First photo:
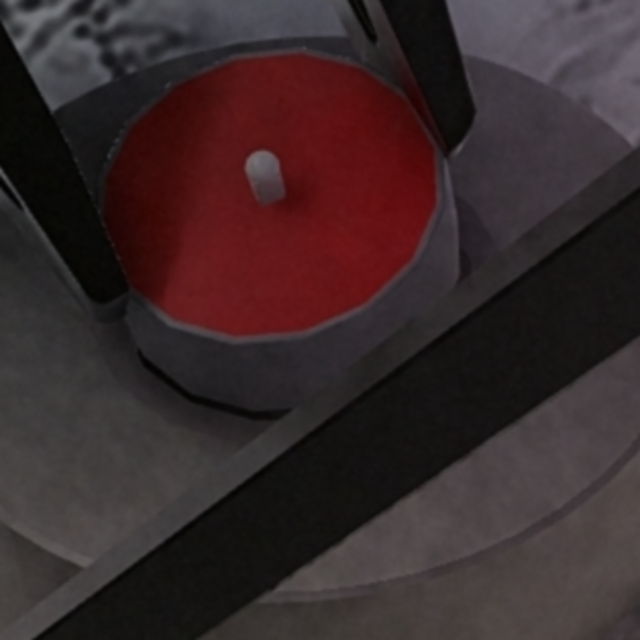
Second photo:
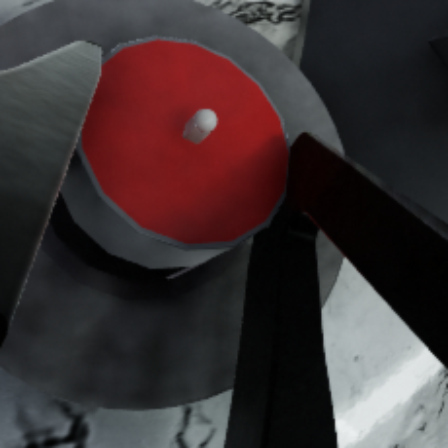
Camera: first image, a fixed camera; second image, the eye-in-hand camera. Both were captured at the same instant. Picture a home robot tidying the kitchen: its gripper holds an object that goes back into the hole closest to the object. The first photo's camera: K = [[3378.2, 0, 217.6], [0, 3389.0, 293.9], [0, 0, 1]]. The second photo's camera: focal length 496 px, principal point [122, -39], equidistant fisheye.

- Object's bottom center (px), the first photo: [287, 261]
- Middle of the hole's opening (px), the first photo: [297, 291]
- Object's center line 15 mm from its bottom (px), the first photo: [267, 186]
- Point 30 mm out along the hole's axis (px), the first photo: [276, 91]
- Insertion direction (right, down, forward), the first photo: [0.09, 0.71, 0.70]
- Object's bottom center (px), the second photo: [159, 166]
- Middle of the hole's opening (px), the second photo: [144, 179]
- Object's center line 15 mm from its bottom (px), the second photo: [195, 130]
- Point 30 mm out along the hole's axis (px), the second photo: [181, 126]
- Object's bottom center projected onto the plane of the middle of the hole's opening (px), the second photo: [152, 174]
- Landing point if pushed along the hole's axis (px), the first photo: [292, 302]
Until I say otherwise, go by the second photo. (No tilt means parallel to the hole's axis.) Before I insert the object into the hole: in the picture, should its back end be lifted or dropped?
Dropped
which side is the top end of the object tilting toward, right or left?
right
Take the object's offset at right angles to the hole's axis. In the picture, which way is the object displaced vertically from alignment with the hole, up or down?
Up
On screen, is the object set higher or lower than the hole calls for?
higher
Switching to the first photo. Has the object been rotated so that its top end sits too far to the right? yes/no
no
